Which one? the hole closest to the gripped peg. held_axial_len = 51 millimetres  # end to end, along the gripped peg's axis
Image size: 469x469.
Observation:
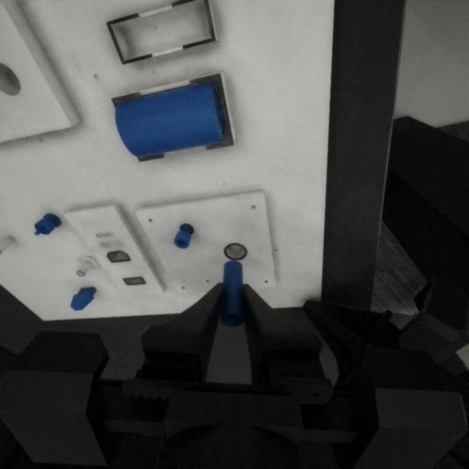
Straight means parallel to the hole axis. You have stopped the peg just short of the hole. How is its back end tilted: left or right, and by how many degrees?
Right, 3.1°
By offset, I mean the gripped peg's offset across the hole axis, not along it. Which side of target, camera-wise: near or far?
Near.
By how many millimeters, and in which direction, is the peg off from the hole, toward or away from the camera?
3.2 mm toward the camera
